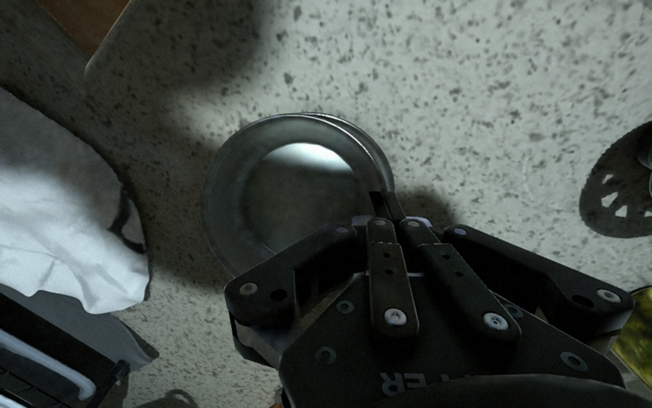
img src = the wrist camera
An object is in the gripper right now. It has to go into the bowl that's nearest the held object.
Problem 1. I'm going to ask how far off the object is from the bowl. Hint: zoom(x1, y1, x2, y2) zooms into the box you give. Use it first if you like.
zoom(130, 40, 440, 350)
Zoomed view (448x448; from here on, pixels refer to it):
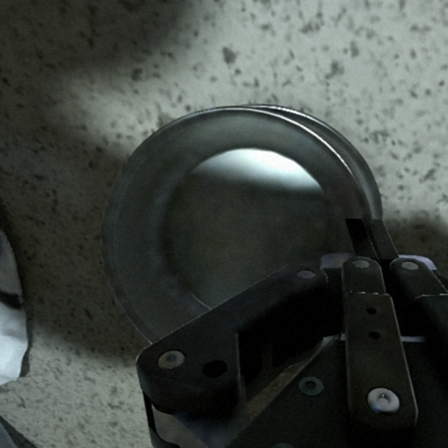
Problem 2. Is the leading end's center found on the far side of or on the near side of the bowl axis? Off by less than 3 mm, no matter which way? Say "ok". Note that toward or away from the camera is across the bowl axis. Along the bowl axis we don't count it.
Near side
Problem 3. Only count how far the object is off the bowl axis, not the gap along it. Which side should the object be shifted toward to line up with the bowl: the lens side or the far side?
the far side
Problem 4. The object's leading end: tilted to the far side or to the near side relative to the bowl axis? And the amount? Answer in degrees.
Far side, 21°
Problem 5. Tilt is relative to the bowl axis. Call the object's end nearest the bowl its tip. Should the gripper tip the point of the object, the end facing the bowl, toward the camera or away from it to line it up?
Toward the camera
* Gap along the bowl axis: 23.6 mm
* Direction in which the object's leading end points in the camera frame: [0.07, -0.14, 0.99]
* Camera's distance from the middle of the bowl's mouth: 22.7 cm
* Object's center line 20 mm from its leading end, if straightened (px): [243, 256]
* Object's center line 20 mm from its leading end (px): [244, 241]
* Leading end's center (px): [250, 235]
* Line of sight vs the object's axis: 11°
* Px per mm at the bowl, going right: 1.8
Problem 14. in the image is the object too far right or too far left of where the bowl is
too far left
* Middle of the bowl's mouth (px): [262, 227]
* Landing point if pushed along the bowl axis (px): [257, 215]
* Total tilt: 21°
